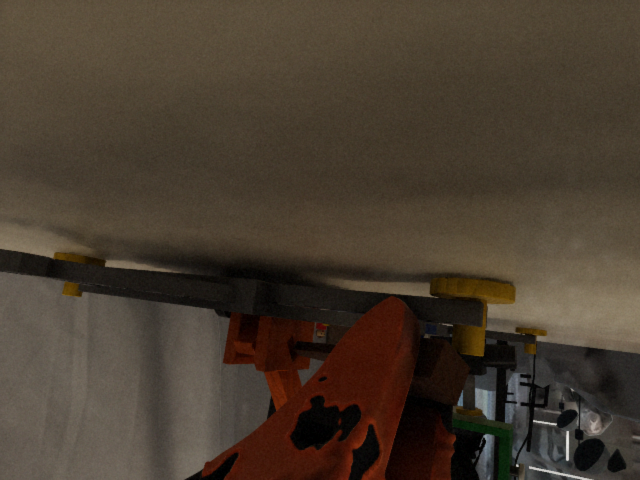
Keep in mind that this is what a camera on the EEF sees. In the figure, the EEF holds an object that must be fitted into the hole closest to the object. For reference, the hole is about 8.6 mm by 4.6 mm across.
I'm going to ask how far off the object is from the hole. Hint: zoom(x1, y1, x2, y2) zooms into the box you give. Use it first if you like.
zoom(280, 300, 380, 400)
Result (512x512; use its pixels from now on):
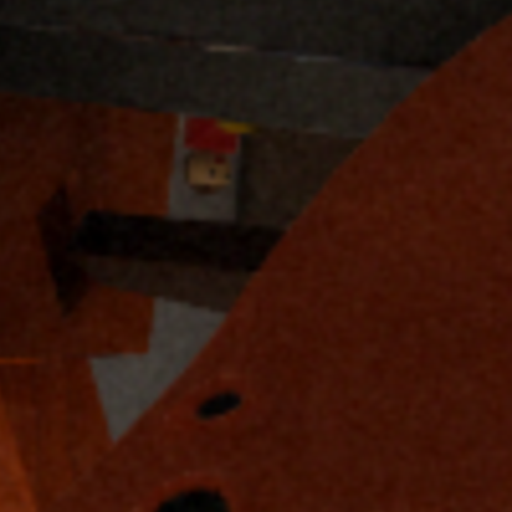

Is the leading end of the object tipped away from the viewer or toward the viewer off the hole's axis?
away
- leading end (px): [94, 247]
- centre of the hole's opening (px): [68, 245]
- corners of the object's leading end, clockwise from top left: [86, 207], [127, 244], [101, 287], [60, 250]
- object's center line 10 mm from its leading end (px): [170, 259]
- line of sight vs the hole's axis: 58°
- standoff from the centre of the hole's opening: 2.2 mm
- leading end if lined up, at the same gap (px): [92, 249]
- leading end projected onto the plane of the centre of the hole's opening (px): [70, 243]
